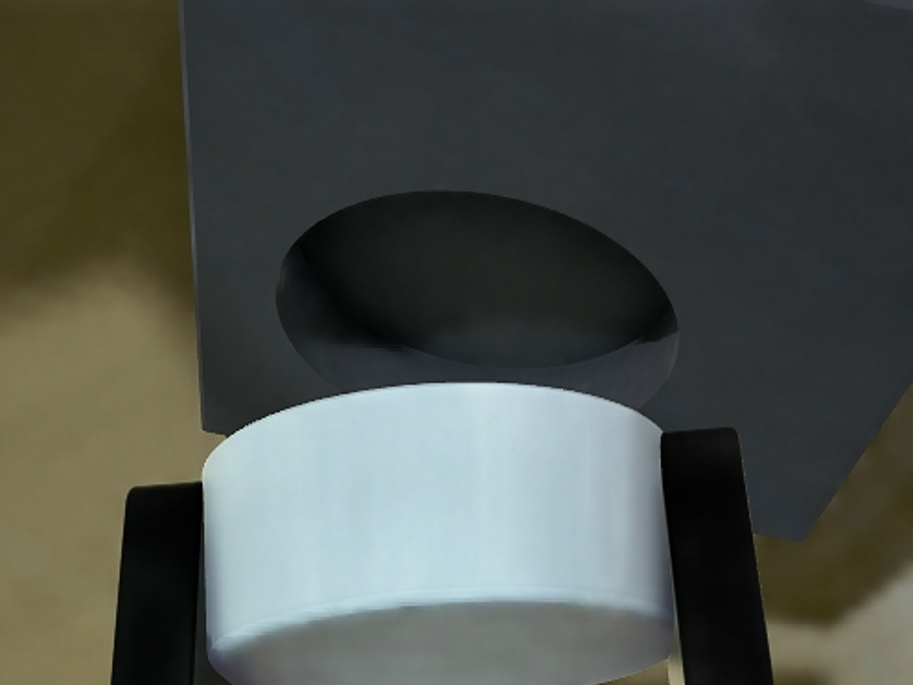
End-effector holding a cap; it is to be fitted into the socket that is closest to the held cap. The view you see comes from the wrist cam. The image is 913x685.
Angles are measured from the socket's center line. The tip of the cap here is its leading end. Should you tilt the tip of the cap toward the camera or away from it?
away
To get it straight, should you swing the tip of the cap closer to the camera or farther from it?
farther
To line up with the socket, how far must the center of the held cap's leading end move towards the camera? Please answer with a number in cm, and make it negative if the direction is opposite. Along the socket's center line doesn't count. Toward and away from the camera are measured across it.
-1.36
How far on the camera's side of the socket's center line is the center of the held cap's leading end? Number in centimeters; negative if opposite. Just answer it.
+1.36
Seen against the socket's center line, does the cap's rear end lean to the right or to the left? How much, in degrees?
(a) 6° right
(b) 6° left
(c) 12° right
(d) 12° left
c
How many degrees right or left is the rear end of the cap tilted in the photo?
12° right.
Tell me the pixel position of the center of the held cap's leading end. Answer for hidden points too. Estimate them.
[438, 472]
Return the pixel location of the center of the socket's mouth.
[475, 330]
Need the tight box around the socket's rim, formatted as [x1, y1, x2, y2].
[275, 190, 679, 440]
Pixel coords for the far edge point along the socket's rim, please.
[456, 436]
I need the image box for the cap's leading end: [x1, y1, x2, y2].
[203, 380, 670, 541]
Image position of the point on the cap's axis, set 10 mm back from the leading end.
[444, 573]
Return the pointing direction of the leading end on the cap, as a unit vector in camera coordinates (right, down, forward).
[-0.07, -0.95, 0.30]
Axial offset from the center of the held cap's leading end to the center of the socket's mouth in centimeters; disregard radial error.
2.71 cm
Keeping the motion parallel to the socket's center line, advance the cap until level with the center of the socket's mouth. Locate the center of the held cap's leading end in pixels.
[477, 251]
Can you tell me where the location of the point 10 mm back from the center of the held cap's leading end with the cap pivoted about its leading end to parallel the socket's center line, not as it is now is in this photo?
[422, 564]
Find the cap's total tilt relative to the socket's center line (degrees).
16
